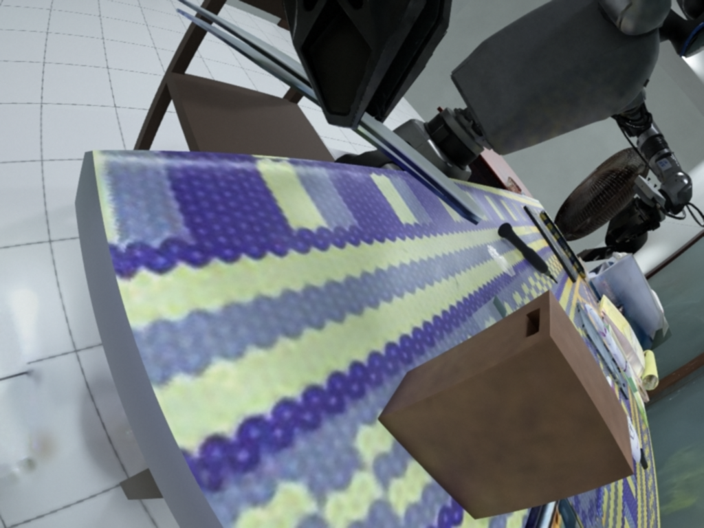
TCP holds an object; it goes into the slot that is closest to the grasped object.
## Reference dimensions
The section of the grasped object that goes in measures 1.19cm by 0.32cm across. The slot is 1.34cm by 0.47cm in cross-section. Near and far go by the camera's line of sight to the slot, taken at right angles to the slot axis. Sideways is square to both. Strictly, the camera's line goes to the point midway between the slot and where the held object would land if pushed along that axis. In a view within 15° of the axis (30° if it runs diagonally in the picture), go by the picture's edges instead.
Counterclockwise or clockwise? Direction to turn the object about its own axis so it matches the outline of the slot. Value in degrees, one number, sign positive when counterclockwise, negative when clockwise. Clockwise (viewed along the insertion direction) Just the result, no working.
-2

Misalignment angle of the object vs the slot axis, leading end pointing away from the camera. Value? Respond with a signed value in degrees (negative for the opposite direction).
-1

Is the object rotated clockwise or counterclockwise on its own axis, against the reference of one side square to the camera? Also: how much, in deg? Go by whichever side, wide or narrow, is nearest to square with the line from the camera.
clockwise, 14°

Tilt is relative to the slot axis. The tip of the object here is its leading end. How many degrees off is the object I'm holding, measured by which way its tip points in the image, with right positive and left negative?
9°

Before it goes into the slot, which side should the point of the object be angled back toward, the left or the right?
It should be angled back toward the left.

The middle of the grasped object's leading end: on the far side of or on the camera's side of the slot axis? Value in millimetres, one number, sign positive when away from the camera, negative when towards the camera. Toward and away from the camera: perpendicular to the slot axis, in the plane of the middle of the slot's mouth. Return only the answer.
-8

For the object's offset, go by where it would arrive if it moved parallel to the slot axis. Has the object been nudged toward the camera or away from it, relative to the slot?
Toward it

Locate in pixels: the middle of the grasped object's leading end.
(481, 219)

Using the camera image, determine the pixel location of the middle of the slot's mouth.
(532, 322)

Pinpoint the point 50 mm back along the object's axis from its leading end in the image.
(313, 87)

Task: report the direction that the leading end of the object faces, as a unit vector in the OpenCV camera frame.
[0.74, 0.66, -0.12]

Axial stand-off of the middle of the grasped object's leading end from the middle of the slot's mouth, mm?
29 mm

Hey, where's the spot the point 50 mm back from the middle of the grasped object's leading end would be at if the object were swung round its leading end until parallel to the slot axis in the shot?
(334, 60)

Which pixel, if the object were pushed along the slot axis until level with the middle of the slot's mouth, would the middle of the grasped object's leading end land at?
(555, 320)
